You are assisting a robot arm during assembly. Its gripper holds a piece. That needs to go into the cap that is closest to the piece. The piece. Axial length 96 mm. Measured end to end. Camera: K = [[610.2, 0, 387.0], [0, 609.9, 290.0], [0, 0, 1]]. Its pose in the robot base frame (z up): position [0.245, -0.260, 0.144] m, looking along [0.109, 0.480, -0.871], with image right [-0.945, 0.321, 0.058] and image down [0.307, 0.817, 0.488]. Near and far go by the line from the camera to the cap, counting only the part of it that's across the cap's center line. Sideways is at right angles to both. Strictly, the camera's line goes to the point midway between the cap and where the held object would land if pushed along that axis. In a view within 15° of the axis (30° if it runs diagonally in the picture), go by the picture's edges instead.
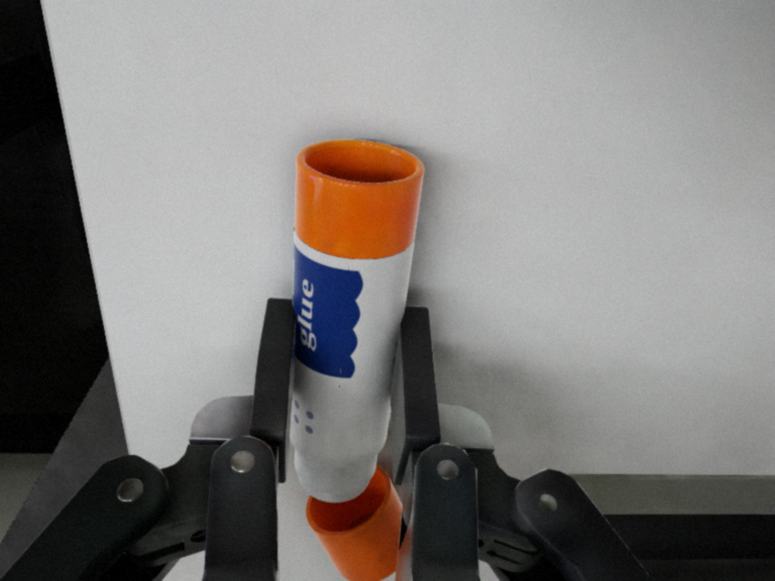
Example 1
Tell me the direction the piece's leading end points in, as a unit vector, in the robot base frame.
[0.41, 0.91, -0.05]
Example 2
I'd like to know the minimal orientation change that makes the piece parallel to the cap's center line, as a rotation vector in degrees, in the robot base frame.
[3, 0, 25]
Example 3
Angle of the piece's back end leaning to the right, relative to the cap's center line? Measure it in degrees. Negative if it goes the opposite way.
+22
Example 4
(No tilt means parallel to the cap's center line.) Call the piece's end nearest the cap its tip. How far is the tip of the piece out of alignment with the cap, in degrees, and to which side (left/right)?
22 degrees, left
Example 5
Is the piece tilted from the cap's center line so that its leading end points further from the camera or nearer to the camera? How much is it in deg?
12 degrees further
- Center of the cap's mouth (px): (347, 496)
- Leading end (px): (334, 472)
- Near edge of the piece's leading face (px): (346, 501)
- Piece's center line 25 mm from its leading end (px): (340, 409)
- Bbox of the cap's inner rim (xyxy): [309, 464, 386, 531]
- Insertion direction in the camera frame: [0.32, 0.82, 0.48]
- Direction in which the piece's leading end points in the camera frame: [-0.10, 0.84, 0.53]
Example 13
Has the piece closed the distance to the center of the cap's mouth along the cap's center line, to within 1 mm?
No
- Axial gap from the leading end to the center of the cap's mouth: 10.7 mm
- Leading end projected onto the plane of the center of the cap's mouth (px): (347, 496)
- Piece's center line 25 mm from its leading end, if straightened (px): (301, 411)
